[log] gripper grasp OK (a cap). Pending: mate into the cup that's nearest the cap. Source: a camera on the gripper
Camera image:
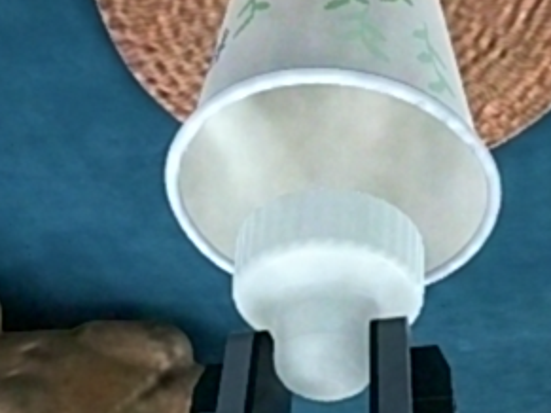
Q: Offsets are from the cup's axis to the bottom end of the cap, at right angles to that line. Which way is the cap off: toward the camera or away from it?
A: Toward the camera, 2.9 mm.

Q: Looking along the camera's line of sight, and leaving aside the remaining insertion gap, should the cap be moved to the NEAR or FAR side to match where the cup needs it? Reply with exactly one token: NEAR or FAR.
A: FAR

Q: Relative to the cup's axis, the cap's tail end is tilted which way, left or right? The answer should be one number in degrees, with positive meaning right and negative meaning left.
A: -1.2

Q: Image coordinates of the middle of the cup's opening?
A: (336, 208)

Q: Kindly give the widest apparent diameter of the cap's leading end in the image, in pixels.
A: 186 px

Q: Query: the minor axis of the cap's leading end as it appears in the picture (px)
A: 118 px

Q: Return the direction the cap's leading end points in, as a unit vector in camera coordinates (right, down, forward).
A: [0.03, -0.85, 0.52]

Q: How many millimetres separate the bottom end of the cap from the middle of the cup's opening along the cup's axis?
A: 14.4 mm

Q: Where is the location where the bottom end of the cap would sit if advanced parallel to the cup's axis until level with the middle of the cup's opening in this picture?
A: (330, 199)
